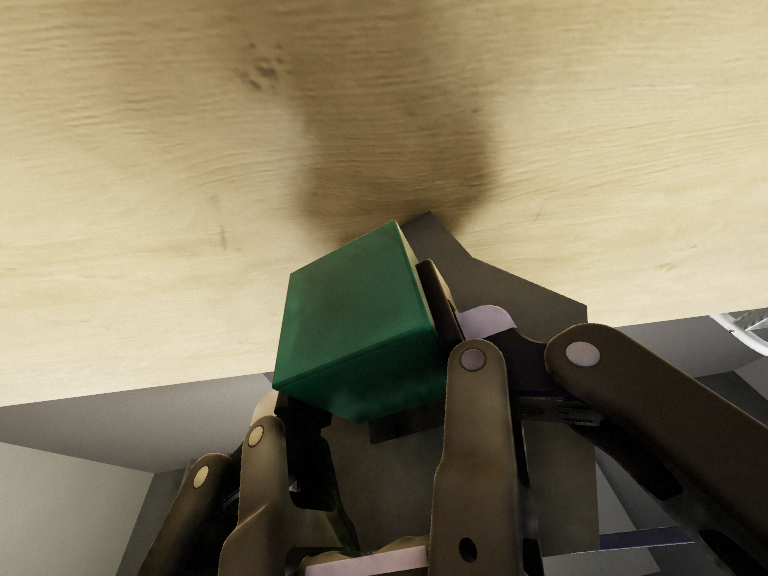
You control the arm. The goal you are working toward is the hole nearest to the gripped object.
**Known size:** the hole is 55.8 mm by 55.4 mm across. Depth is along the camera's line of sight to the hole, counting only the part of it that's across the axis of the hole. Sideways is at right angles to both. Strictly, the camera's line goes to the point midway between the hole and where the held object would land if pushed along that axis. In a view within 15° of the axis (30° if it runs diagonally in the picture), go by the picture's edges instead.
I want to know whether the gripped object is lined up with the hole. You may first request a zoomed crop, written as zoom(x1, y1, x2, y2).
zoom(280, 250, 570, 540)
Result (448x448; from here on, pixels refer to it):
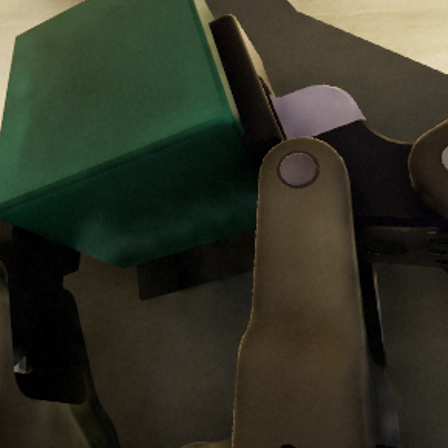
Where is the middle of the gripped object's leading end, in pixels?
(187, 159)
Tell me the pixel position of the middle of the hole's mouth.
(208, 178)
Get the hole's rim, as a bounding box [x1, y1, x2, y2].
[124, 76, 336, 303]
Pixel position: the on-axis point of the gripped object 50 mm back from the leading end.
(94, 66)
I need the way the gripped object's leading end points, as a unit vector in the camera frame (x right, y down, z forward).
[0.45, 0.57, 0.69]
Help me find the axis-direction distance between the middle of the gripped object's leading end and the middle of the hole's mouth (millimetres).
9 mm
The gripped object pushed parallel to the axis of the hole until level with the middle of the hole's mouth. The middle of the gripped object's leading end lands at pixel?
(198, 170)
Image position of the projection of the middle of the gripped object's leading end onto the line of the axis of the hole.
(196, 167)
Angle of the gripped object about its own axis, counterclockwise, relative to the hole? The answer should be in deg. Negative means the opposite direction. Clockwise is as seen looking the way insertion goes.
1
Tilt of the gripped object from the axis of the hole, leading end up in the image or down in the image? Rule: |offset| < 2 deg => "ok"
ok
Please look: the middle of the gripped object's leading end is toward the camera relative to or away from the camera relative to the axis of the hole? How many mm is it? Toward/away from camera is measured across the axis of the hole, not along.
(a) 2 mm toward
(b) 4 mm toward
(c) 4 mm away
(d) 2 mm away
c
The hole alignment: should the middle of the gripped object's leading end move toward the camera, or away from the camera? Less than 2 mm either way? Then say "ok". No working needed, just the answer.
Toward
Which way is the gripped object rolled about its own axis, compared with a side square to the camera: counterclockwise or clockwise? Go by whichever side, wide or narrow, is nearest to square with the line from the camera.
Clockwise
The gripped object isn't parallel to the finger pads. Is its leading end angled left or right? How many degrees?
Left, 1 deg
